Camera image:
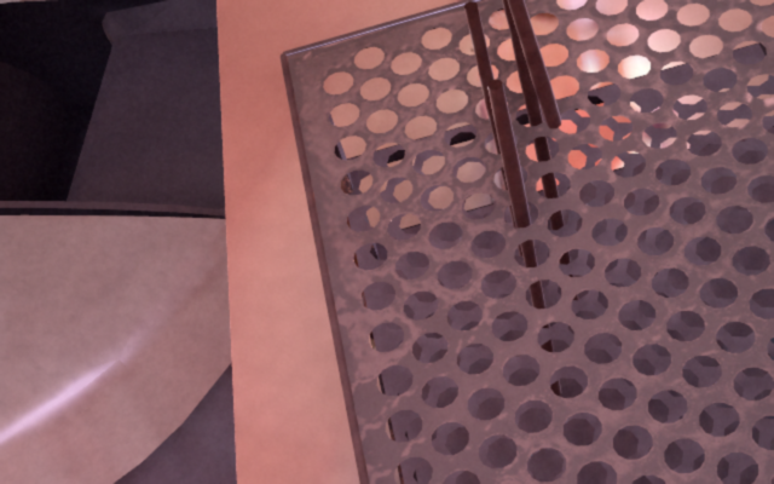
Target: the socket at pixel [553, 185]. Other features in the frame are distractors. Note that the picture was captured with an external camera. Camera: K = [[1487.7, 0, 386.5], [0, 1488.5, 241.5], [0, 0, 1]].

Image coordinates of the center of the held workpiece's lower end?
(554, 123)

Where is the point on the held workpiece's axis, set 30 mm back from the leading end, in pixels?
(526, 32)

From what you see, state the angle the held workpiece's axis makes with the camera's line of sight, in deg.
40.1°

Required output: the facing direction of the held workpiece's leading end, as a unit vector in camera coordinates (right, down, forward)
[0.28, 0.55, 0.79]

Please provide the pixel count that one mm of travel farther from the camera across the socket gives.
3.3

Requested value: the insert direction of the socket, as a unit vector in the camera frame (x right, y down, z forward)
[0.21, 0.61, 0.76]

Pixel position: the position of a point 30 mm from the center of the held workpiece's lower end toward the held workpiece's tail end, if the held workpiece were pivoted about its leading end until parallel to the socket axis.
(535, 24)

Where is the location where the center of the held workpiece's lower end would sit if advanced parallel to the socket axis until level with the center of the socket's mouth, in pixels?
(567, 193)

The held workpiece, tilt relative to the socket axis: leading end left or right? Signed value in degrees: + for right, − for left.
+4.1

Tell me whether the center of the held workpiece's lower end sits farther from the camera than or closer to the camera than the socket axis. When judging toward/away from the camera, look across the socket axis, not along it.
closer

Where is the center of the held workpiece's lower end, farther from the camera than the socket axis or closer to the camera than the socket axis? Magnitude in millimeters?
closer, 3.2 mm

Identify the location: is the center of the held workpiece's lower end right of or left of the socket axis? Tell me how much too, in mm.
right, 2.9 mm

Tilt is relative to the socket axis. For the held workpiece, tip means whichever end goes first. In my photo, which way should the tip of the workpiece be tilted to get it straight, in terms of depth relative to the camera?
Toward the camera
